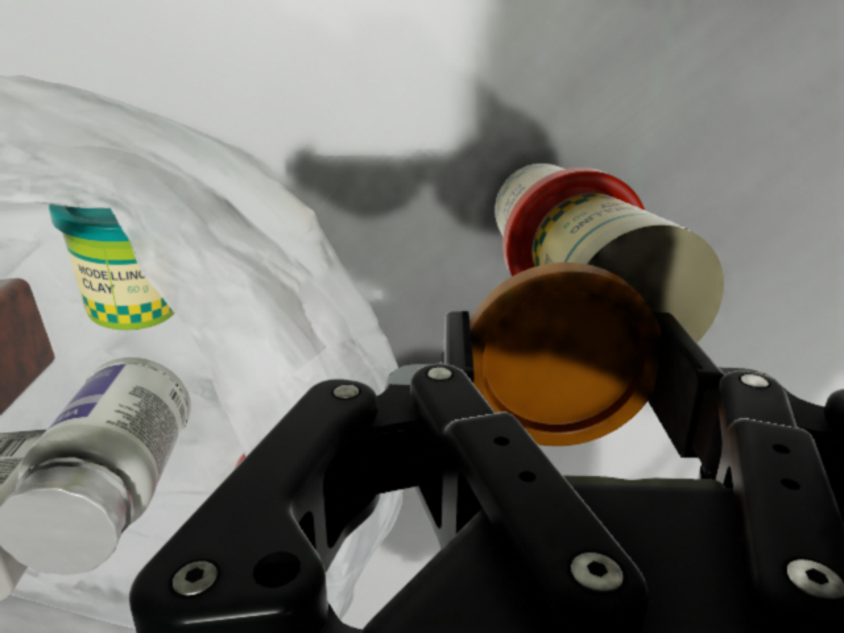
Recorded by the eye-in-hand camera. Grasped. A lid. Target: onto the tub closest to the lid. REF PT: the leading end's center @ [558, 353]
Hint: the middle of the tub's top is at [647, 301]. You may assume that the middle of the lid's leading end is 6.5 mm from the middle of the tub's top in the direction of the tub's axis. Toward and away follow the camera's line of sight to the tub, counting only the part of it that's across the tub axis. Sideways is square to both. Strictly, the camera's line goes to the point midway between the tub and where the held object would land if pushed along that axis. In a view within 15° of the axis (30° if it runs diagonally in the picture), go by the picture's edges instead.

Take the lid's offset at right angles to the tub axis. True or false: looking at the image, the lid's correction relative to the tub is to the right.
True
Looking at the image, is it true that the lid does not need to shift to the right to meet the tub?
No
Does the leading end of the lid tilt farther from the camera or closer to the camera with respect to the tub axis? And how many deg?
farther, 5°
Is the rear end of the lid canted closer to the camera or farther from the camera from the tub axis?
closer
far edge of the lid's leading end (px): [613, 414]
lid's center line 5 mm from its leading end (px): [561, 362]
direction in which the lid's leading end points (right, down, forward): [0.04, -0.41, 0.91]
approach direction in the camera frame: [-0.09, -0.41, 0.91]
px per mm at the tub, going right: 3.8
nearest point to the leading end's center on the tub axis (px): [657, 311]
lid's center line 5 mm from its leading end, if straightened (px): [564, 362]
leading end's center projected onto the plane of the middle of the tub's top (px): [551, 342]
